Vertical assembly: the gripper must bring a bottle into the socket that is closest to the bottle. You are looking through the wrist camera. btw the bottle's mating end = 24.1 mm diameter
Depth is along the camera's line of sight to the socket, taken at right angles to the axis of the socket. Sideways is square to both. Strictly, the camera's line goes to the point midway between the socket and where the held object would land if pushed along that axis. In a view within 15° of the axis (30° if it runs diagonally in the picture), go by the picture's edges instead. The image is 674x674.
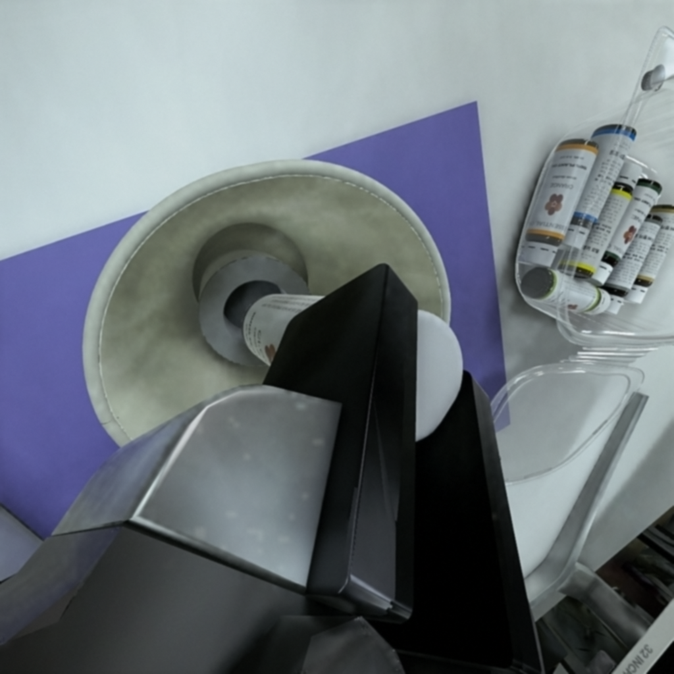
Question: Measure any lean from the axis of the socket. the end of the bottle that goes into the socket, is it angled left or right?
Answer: left

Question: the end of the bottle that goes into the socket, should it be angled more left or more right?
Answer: right

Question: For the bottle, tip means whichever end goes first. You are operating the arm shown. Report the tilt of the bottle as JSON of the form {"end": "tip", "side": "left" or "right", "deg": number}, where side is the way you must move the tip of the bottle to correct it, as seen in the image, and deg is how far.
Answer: {"end": "tip", "side": "right", "deg": 11}

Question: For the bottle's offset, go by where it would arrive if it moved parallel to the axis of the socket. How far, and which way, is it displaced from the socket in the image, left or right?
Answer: 2.2 mm right

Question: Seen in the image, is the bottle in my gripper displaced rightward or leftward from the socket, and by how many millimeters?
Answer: Rightward, 2.2 mm

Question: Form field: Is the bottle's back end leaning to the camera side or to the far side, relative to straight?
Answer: The back end leans 7° to the camera side.

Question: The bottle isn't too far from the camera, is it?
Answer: Yes, it is.

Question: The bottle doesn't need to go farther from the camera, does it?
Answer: No, it doesn't.

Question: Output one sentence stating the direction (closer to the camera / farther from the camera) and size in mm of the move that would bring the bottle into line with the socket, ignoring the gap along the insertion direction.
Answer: Move it 1.3 mm closer to the camera.
